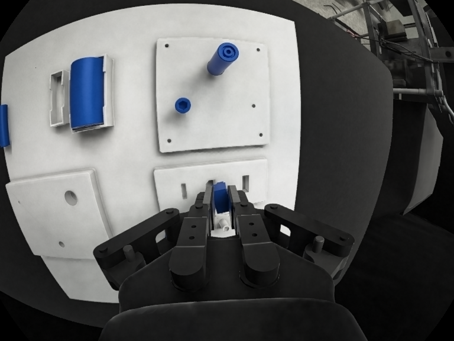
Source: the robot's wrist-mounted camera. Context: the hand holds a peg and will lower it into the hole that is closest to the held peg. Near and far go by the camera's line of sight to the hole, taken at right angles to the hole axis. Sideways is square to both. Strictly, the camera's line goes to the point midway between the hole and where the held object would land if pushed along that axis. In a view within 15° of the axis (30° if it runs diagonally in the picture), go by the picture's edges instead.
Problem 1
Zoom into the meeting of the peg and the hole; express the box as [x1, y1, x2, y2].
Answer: [160, 130, 260, 230]
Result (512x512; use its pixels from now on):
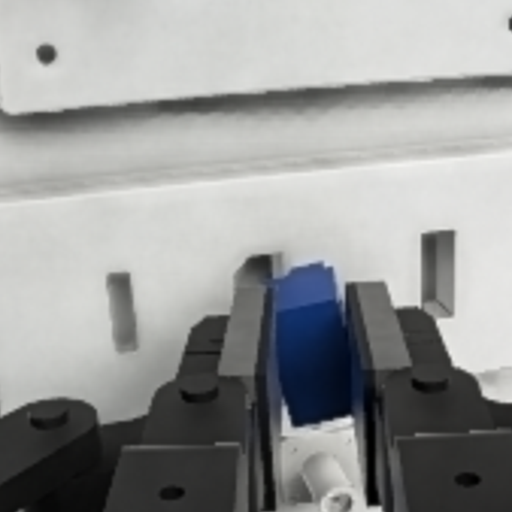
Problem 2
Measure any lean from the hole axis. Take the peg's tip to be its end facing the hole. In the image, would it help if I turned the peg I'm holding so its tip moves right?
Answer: No
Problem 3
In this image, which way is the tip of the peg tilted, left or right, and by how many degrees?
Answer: Right, 12 degrees
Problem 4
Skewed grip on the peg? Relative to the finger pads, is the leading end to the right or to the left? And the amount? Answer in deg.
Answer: 0 degrees
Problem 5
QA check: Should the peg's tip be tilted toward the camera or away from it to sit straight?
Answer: The tip should be tilted 7° toward the camera.
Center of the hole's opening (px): (259, 300)
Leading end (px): (311, 306)
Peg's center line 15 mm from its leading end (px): (313, 339)
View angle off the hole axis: 24 degrees
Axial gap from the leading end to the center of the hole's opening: 11 mm
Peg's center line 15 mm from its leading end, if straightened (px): (333, 338)
